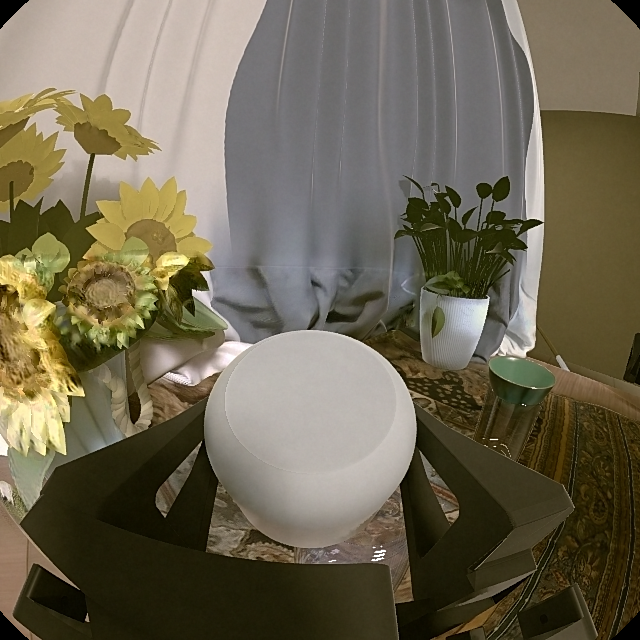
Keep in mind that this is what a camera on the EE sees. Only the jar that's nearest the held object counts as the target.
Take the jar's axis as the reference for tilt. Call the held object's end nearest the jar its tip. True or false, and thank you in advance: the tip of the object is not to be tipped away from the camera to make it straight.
True

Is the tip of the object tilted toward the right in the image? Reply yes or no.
no

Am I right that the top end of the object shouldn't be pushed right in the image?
Yes

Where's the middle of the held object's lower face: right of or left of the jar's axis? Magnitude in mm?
27.6 mm left

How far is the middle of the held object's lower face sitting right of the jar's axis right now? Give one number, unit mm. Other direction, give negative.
-27.6

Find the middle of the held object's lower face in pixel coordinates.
(309, 473)

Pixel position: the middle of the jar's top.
(365, 500)

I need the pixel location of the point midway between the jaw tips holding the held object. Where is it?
(311, 406)

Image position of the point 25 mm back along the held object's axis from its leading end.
(309, 452)

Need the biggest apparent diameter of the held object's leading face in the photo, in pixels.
154

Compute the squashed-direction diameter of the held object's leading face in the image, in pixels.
138

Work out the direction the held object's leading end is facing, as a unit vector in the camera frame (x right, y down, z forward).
[-0.03, 0.75, 0.66]

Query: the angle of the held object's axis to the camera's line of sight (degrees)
19

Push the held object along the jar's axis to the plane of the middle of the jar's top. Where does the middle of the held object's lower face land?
(308, 497)

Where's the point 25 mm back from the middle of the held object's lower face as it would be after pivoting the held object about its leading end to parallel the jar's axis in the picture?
(311, 431)
